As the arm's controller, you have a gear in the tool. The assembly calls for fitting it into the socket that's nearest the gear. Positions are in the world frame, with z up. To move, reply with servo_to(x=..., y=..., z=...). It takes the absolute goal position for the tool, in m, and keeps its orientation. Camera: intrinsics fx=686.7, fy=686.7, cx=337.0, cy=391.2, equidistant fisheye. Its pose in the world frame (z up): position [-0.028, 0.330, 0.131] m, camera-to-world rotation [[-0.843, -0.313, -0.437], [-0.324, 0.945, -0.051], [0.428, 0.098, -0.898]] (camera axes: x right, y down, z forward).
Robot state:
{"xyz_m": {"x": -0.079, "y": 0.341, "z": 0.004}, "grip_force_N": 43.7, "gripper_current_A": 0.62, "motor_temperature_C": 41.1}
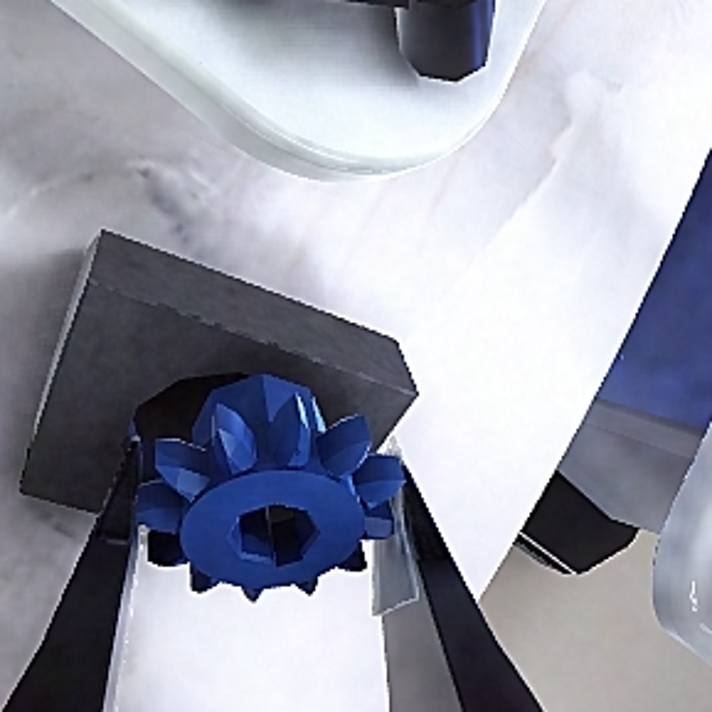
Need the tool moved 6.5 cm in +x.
servo_to(x=-0.014, y=0.341, z=0.004)
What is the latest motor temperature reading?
41.1 C
